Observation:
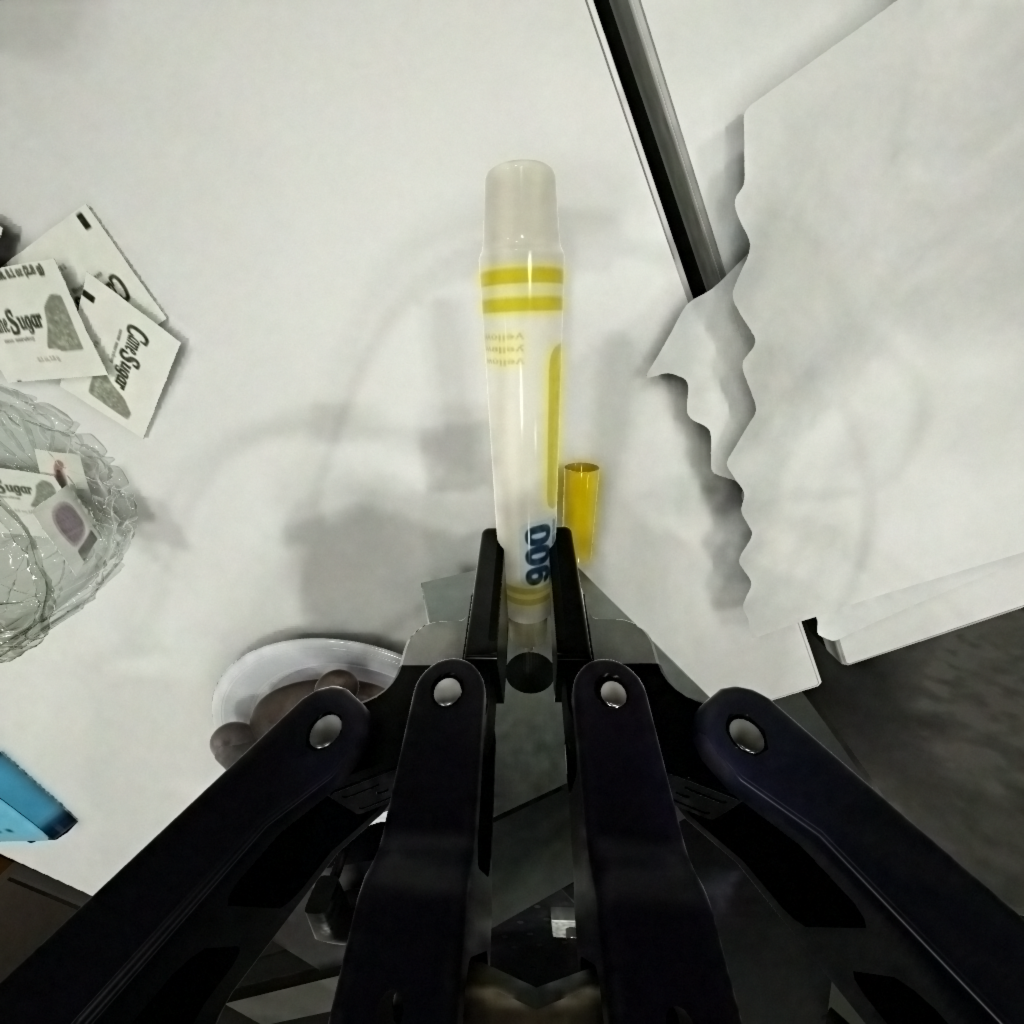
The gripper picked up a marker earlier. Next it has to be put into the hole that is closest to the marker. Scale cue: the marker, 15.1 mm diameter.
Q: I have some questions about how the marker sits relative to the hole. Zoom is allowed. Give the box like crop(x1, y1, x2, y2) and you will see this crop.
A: crop(390, 490, 620, 720)
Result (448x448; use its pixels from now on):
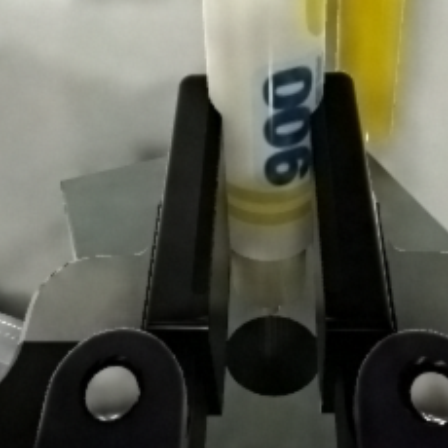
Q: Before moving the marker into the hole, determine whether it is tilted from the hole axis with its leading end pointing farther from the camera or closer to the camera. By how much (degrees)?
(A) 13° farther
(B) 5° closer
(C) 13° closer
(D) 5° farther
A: D
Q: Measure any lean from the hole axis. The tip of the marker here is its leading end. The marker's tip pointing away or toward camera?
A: away
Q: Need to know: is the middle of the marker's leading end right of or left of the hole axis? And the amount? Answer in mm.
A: 0 mm
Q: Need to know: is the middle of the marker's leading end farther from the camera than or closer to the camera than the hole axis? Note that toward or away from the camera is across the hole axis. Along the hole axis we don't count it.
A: farther
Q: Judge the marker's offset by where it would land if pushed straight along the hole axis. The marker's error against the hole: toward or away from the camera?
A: Away
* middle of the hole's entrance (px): (272, 353)
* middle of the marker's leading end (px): (269, 311)
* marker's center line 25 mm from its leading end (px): (267, 193)
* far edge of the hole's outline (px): (272, 315)
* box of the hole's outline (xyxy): [224, 316, 321, 396]
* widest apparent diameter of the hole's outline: 97 px
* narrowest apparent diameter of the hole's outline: 80 px
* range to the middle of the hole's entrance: 12.1 cm
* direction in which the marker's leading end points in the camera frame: [0.04, 0.88, 0.48]
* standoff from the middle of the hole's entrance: 7 mm
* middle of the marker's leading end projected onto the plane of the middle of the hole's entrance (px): (270, 342)
